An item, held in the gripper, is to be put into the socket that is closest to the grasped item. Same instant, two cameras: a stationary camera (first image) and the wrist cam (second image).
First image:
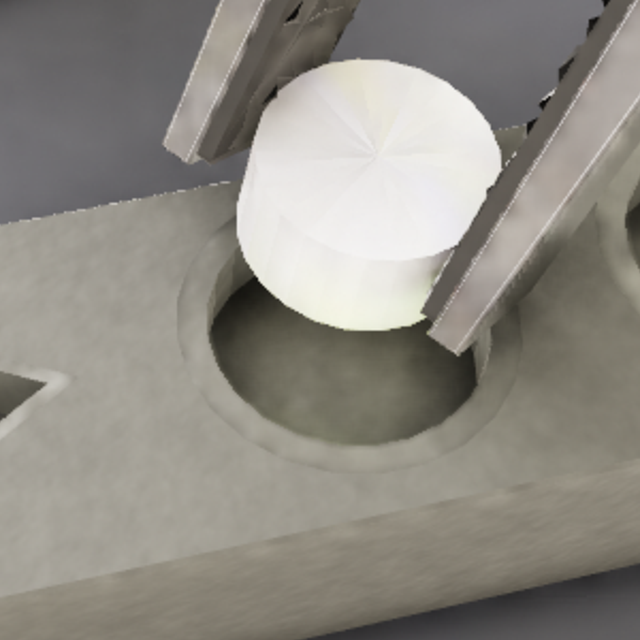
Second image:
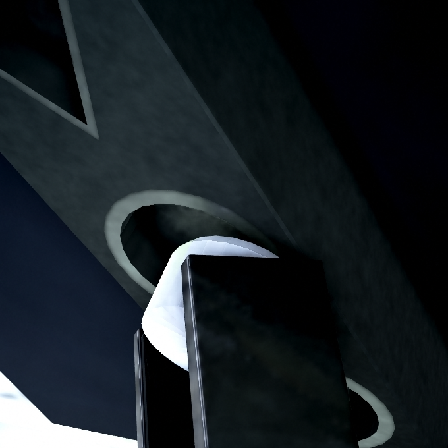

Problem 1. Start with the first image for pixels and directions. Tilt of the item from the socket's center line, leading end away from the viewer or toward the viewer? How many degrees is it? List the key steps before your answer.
Leading end at x=353, y=237
10 mm back along its center line: x=368, y=189
If it were straight, that would be at x=363, y=186
The difference has a component of 1.9 px toward the viewer
At about 6.82 px/mm, that's 1.9 / 6.82 = 0.3 mm
Its rear end leans asin(0.3 / 10) = 2° that way, so its leading end points away from the viewer
So: Away, 2°

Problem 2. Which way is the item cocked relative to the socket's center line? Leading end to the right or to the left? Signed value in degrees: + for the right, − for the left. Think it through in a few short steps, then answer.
Leading end at x=353, y=237
10 mm back along its center line: x=368, y=189
If it were straight, that would be at x=363, y=186
The difference has a component of 5.2 px to the right
At about 8.73 px/mm, that's 5.2 / 8.73 = 0.6 mm
Its rear end leans asin(0.6 / 10) = 3° that way, so its leading end points to the left
So: -3

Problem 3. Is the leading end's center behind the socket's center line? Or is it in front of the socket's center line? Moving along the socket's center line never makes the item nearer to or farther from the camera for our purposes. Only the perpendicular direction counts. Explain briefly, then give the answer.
The first image: leading end at x=353, y=237, socket at x=348, y=322
The second image: leading end at x=243, y=279, socket at x=196, y=263
Let g be the gap along the axis, d the offset away from the first image's camera, and s the offset to the right in the first image
s ≈ -1.3 mm
In the first image it looks 10.1 mm out along the axis: 0.56 g + 0.83 d = 10.1
In the second image it looks -1.2 mm out along the axis: 0.84 g - 0.2 d + 0.51 s = -1.2
Solving: g = 1.9 mm, d = 10.9 mm
So: Behind
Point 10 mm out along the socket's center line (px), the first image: x=358, y=273
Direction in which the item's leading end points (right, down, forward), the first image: [-0.05, 0.51, 0.86]
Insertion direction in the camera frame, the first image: [0.01, 0.54, 0.84]
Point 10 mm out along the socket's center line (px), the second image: x=177, y=302
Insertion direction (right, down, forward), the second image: [0.35, -0.73, 0.58]
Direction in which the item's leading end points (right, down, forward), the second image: [0.37, -0.76, 0.53]
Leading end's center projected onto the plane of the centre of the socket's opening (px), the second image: x=247, y=271
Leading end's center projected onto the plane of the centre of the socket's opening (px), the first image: x=351, y=247
